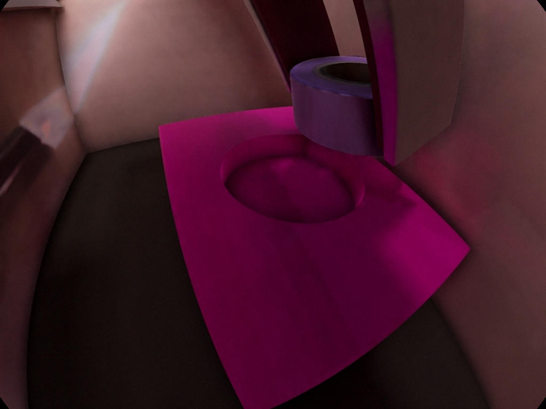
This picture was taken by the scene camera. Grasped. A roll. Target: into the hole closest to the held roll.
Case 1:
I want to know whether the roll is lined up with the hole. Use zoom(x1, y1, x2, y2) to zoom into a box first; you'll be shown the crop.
zoom(150, 0, 490, 340)
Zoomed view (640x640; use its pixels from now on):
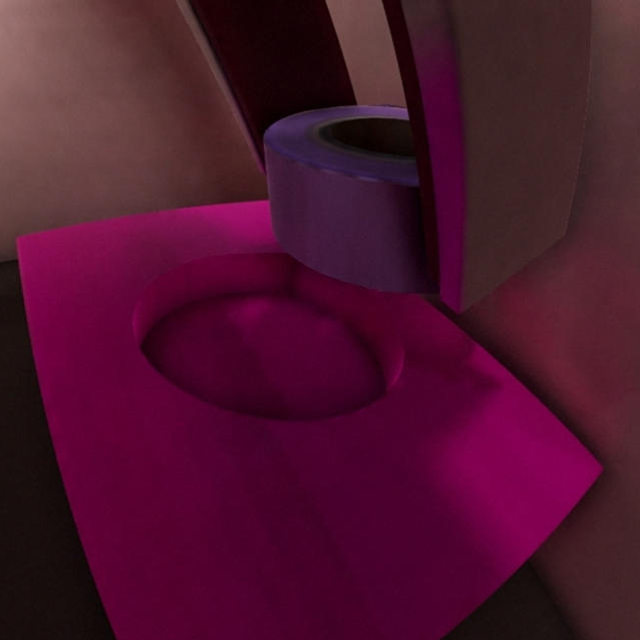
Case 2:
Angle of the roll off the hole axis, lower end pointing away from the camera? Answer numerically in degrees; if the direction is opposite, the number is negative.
8
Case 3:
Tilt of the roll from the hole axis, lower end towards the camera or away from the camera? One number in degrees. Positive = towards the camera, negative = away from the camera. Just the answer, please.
-8
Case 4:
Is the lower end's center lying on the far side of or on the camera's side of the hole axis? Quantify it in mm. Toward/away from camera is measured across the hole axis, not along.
Far side, 15.0 mm
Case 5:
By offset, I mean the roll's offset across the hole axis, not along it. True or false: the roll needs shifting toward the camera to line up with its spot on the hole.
True
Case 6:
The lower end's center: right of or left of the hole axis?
Right
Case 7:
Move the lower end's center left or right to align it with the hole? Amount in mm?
Left, 16.7 mm
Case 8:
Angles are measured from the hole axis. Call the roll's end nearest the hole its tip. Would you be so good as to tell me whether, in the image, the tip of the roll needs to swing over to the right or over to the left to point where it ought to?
It needs to swing 10° over to the left.
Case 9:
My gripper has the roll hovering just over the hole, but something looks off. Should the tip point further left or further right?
Further left.
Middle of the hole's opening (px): [274, 311]
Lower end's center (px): [391, 218]
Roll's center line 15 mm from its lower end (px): [396, 142]
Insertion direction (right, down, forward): [-0.08, 0.72, 0.69]
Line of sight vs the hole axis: 57°
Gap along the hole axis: 17.2 mm
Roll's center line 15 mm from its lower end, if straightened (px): [410, 143]
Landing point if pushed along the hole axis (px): [368, 295]
